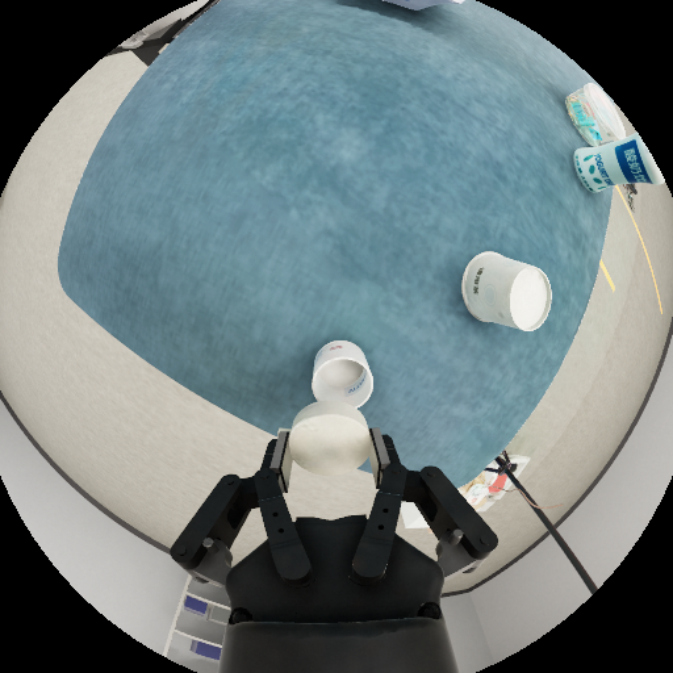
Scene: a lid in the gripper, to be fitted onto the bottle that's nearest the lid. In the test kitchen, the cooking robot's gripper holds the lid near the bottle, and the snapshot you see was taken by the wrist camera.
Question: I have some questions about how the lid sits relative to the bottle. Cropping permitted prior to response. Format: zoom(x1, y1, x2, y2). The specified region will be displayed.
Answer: zoom(230, 340, 420, 530)
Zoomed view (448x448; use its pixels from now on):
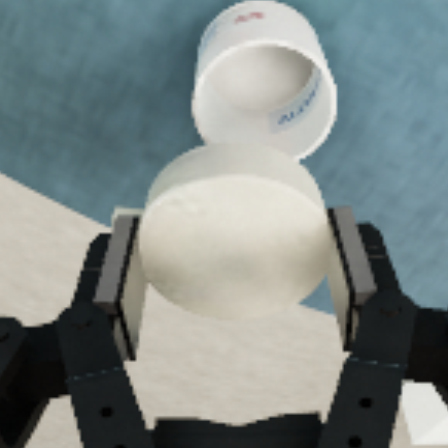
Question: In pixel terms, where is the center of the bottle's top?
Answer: (265, 107)
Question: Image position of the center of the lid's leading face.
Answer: (234, 215)
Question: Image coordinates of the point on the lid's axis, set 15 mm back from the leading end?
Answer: (235, 247)
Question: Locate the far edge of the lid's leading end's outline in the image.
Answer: (239, 277)
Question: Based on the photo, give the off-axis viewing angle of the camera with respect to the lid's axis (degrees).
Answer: 38°
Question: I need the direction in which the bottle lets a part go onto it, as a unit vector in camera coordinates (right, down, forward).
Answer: [-0.03, -0.26, 0.96]
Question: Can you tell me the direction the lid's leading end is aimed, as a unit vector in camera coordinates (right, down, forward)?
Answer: [-0.03, -0.28, 0.96]
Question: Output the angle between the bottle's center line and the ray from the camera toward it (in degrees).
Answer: 27°
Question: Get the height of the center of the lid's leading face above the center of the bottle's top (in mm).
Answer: 32.1 mm
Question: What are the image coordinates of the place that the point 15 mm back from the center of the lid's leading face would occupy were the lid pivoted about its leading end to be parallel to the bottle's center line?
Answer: (235, 247)
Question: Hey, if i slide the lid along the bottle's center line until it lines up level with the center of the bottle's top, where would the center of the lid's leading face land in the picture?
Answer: (233, 160)
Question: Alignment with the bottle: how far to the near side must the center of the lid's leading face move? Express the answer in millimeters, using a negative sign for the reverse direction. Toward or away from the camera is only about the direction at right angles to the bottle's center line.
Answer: 19.9
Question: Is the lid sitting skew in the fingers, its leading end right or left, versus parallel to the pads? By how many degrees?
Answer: 0°
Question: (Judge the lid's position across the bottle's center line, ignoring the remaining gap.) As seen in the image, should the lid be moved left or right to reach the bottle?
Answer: Right
